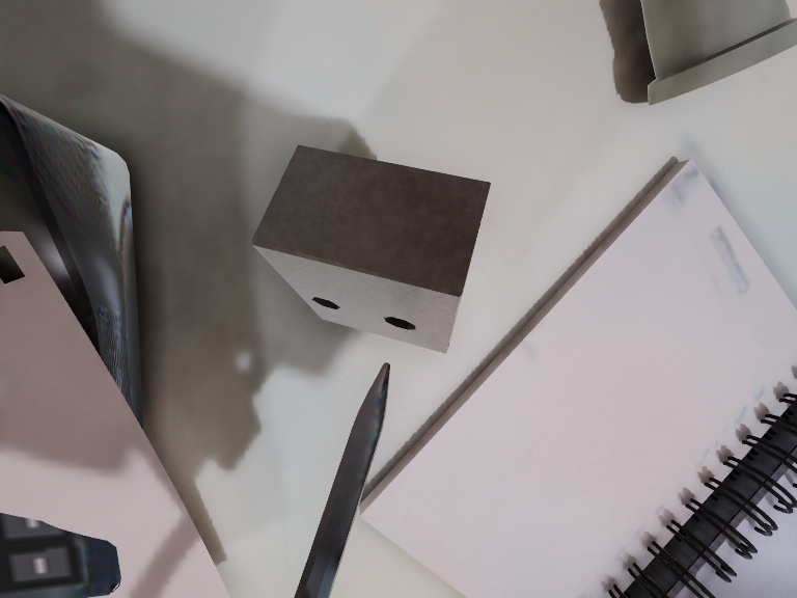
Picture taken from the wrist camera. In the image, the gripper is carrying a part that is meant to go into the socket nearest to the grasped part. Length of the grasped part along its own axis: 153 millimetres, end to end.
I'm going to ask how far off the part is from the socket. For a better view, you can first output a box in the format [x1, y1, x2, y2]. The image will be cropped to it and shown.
[290, 260, 490, 460]
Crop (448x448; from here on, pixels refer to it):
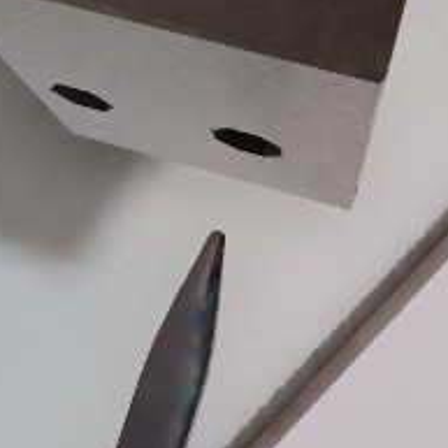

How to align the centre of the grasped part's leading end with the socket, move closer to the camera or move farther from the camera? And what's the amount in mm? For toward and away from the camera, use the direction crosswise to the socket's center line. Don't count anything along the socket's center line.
4 mm closer

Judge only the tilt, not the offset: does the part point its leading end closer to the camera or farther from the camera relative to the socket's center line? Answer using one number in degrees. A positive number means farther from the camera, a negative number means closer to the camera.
-2

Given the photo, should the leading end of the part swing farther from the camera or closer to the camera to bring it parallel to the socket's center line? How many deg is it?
2° farther

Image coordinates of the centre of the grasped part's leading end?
[219, 230]

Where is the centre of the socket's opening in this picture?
[246, 143]

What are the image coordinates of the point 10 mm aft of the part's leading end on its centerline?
[193, 314]

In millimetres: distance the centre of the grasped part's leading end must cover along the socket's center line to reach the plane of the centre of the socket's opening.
10 mm

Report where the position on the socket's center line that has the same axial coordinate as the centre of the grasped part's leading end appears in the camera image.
[220, 226]

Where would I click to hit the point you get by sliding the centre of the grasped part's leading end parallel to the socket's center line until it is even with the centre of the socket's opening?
[244, 149]

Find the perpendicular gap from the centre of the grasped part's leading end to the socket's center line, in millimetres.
4
